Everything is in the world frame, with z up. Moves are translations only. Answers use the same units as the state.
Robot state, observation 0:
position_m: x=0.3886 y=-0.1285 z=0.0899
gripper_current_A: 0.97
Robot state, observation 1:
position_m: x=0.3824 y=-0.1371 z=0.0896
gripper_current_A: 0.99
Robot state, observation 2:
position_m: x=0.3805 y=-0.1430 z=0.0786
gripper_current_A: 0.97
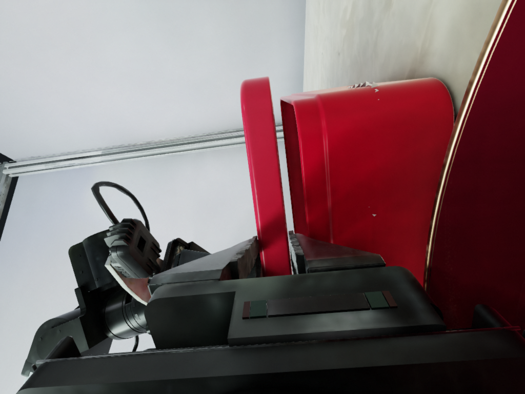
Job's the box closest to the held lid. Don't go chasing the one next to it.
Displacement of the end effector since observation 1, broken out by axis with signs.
x=-0.0019 y=-0.0059 z=-0.0110
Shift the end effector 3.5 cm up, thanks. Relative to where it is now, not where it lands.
x=0.0000 y=0.0000 z=0.0350
